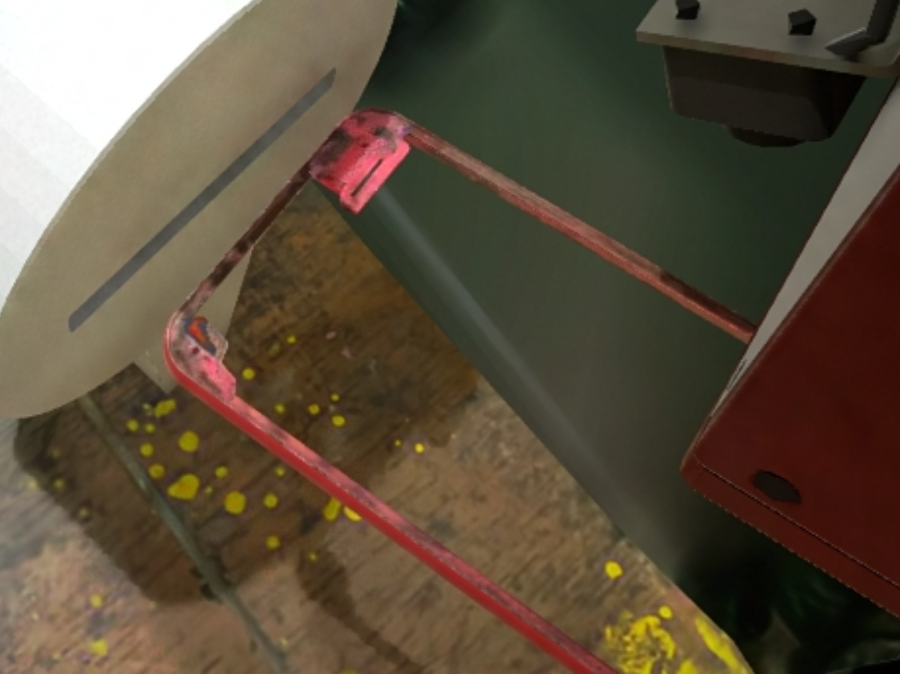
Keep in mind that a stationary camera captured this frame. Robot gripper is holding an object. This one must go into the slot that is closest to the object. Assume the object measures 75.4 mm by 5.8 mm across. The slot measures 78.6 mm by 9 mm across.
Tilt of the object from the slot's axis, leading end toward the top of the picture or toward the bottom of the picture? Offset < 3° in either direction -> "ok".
down
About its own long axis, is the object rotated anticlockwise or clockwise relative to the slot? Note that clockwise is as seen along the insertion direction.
clockwise
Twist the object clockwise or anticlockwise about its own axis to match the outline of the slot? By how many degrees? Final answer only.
anticlockwise, 5°
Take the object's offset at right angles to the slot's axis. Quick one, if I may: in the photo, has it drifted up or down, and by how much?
Up, 3 mm
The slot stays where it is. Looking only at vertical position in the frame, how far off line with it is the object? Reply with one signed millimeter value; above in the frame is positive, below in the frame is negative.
+3 mm
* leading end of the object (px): (260, 217)
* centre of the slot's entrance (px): (208, 194)
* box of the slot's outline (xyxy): [67, 64, 337, 334]
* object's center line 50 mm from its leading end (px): (480, 361)
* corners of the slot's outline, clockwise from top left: (67, 318), (337, 64), (332, 86), (70, 334)
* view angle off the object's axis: 75°
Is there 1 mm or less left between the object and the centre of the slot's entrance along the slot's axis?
no
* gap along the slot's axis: 11 mm
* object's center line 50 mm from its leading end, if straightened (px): (460, 388)
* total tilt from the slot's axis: 7°
